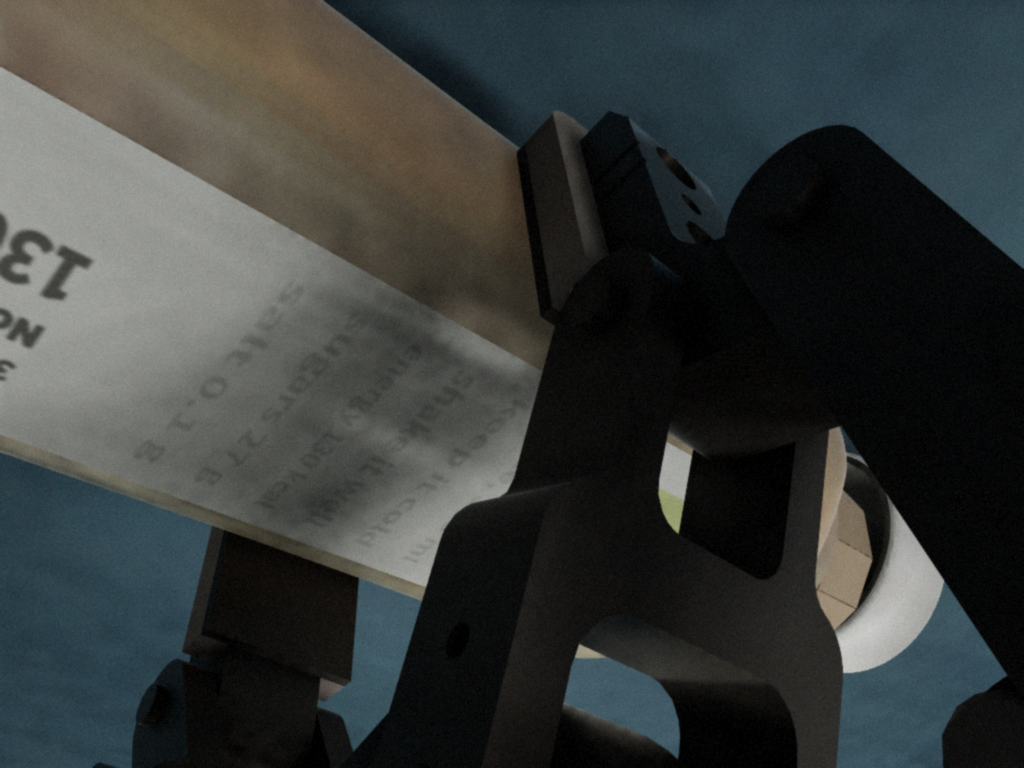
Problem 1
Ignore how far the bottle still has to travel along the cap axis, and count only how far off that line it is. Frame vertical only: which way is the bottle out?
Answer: Toward the bottom
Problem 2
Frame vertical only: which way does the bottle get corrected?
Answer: Toward the top
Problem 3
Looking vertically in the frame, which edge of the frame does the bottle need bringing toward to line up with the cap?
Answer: The top edge
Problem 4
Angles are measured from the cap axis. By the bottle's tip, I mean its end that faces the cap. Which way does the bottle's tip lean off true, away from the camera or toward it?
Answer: Away
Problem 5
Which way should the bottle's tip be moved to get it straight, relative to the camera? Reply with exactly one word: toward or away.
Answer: toward
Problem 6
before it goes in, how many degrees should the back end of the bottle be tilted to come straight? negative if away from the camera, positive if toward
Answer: -11°
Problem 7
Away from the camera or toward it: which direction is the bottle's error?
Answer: Toward the camera.
